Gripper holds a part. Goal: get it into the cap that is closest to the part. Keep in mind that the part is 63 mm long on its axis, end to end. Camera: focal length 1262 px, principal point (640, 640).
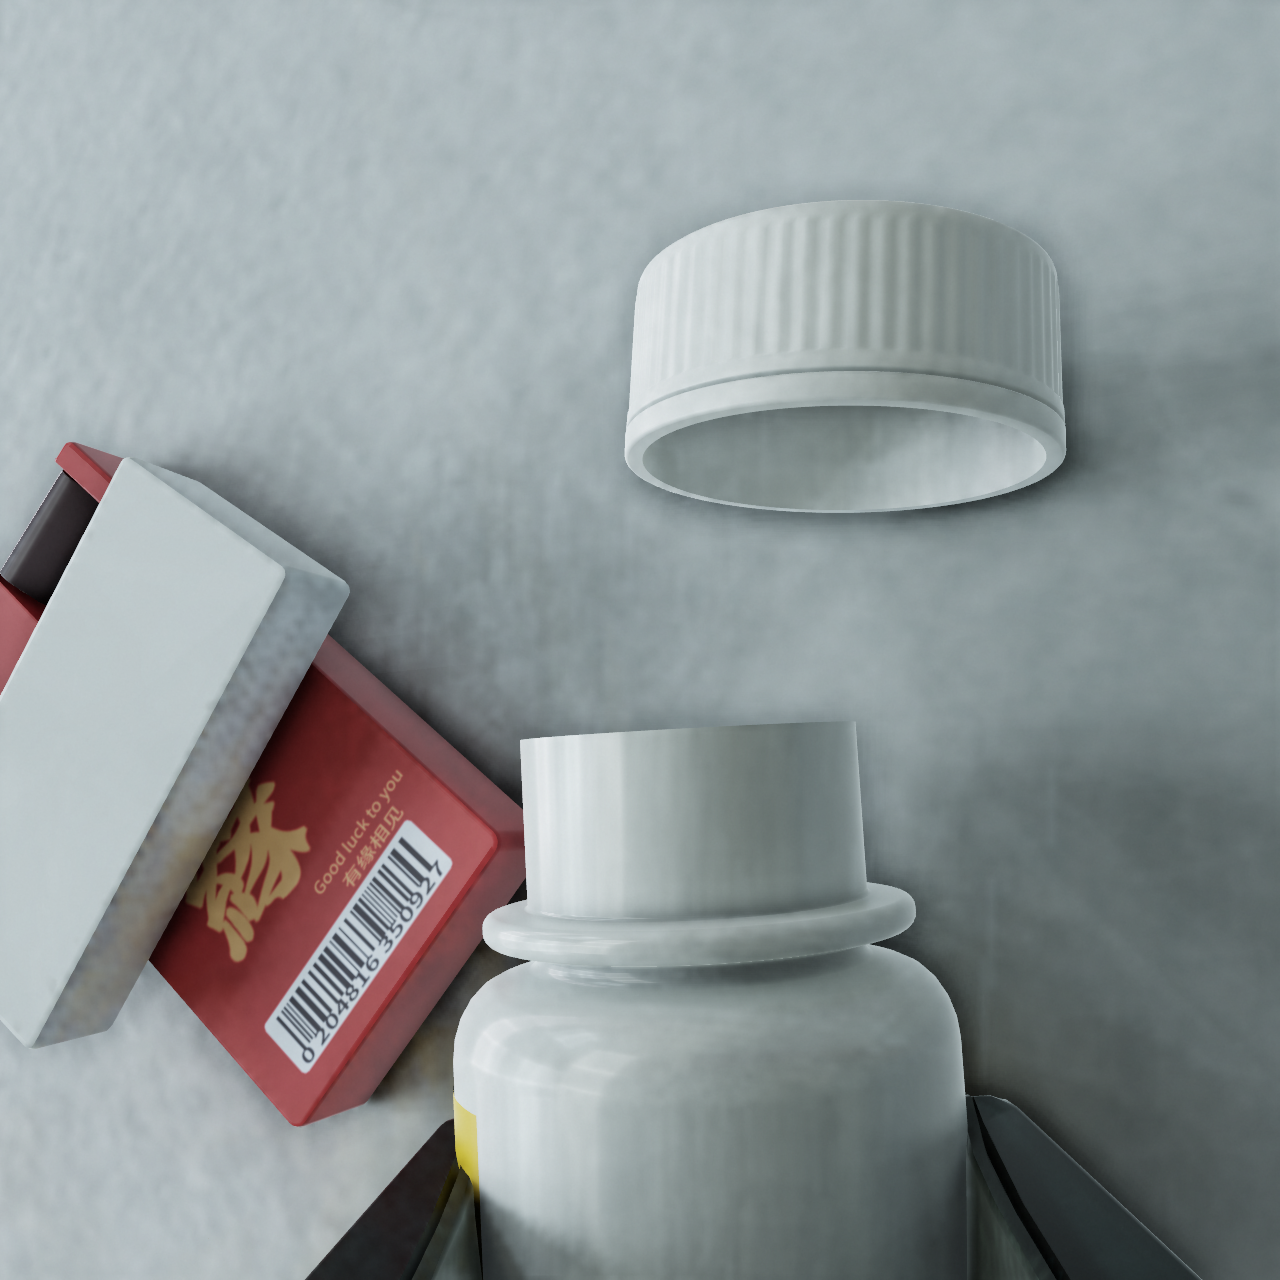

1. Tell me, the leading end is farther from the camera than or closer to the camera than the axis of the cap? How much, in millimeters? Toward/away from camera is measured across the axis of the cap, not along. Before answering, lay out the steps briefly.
Leading end at (687, 731), cap at (839, 465)
Gap along the axis ≈ 20.4 mm
Pushed straight in, it lands at (695, 464)
Its miss has a component of 0.4 px farther from the camera
Scale that way ≈ 3.41 px/mm
Offset = 0.4 / 3.41 = 0.1 mm
So: 0.1 mm farther
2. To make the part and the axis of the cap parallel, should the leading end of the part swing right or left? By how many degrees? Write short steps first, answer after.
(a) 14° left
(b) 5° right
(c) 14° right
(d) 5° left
Leading end at (687, 731)
30 mm back along its center line: (710, 1146)
If it were straight, that would be at (674, 1150)
The difference has a component of 35.6 px right
At about 13.9 px/mm, that's 35.6 / 13.9 = 2.6 mm
Its back end leans asin(2.6 / 30) = 5° that way, so its leading end points left
So: b
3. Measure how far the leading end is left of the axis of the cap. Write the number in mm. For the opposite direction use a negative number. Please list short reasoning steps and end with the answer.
Leading end at (687, 731), cap at (839, 465)
Gap along the axis ≈ 20.4 mm
Pushed straight in, it lands at (695, 464)
Its miss has a component of 144.5 px left
Scale that way ≈ 13.23 px/mm
Offset = 144.5 / 13.23 = 10.9 mm
So: 10.9
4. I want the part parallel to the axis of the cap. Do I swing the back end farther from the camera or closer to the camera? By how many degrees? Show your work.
Leading end at (687, 731)
30 mm back along its center line: (710, 1146)
If it were straight, that would be at (674, 1150)
The difference has a component of 4.3 px farther from the camera
At about 3.9 px/mm, that's 4.3 / 3.9 = 1.1 mm
Its back end leans asin(1.1 / 30) = 2° that way, so its leading end points closer to the camera
So: 2° closer
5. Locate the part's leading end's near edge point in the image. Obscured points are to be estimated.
(676, 728)
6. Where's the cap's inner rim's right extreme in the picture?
(1043, 467)
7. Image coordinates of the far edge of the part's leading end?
(695, 733)
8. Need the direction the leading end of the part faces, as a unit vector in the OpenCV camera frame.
[-0.05, -0.99, 0.09]
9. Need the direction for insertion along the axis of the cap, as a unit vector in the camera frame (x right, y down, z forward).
[0.03, -0.99, 0.12]
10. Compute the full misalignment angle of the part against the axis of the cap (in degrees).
5
